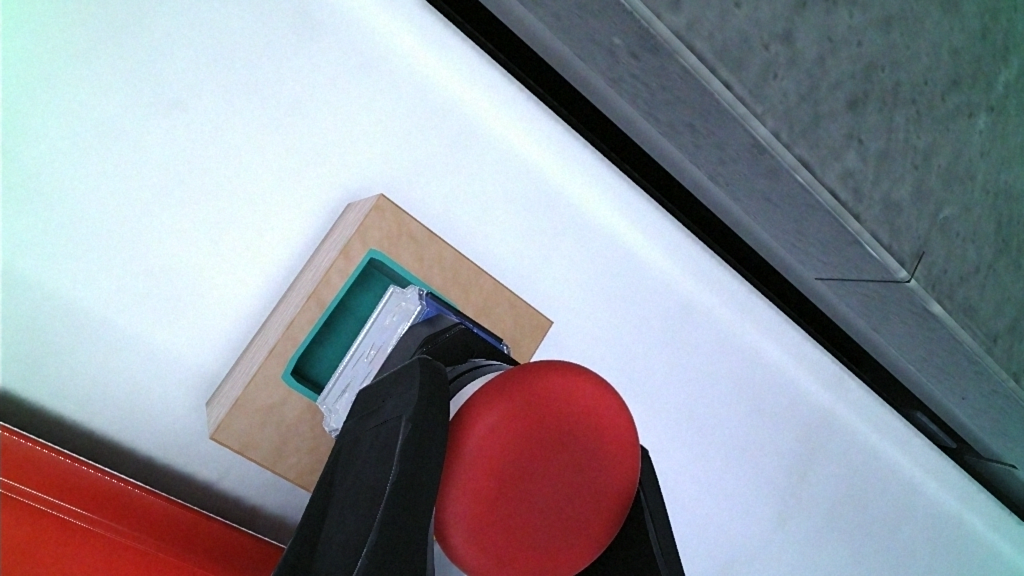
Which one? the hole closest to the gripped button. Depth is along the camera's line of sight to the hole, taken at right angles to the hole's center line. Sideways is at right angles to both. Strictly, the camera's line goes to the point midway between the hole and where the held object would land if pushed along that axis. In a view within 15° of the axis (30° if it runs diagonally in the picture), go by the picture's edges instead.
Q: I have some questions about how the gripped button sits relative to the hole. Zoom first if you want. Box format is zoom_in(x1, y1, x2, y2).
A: zoom_in(110, 76, 610, 576)
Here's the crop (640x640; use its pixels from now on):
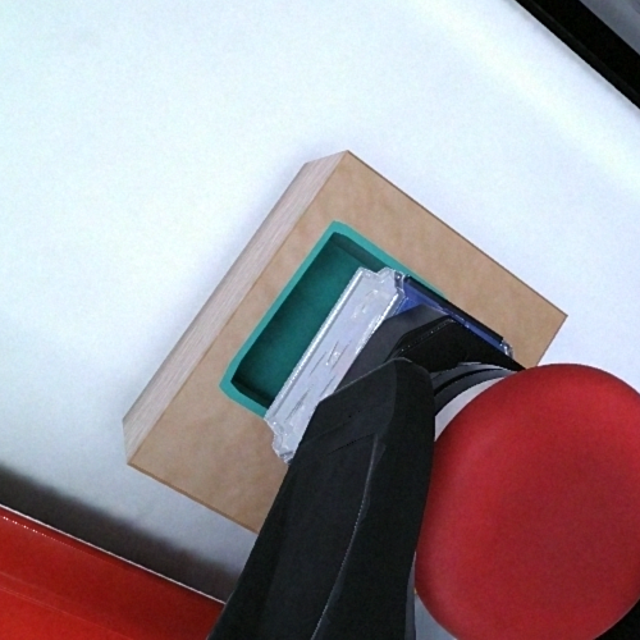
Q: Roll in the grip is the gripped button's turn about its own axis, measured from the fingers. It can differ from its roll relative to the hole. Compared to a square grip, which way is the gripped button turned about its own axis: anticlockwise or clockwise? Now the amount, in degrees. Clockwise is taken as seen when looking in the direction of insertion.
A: Clockwise, 6°
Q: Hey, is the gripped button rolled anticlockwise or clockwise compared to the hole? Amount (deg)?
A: Anticlockwise, 3°
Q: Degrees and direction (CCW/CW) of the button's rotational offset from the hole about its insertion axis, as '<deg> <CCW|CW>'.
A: 3 CCW
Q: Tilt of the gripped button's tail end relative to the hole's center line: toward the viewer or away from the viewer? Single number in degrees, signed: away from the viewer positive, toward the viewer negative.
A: 6
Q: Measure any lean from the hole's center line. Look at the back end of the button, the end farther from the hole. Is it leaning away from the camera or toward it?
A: Away
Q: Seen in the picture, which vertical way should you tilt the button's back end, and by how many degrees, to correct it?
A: Up, 4°
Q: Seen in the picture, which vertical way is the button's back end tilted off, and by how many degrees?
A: Down, 4°
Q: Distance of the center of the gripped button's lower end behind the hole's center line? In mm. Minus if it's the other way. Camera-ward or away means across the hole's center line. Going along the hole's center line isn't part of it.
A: -0.4
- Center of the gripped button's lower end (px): [371, 375]
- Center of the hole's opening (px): [339, 342]
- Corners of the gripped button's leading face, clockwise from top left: [359, 265], [471, 337], [383, 480], [262, 418]
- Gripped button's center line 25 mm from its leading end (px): [419, 412]
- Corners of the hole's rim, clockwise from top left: [333, 226], [443, 304], [345, 456], [225, 384]
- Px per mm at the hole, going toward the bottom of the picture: 4.5
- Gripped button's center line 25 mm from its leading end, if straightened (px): [412, 398]
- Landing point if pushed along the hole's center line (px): [331, 353]
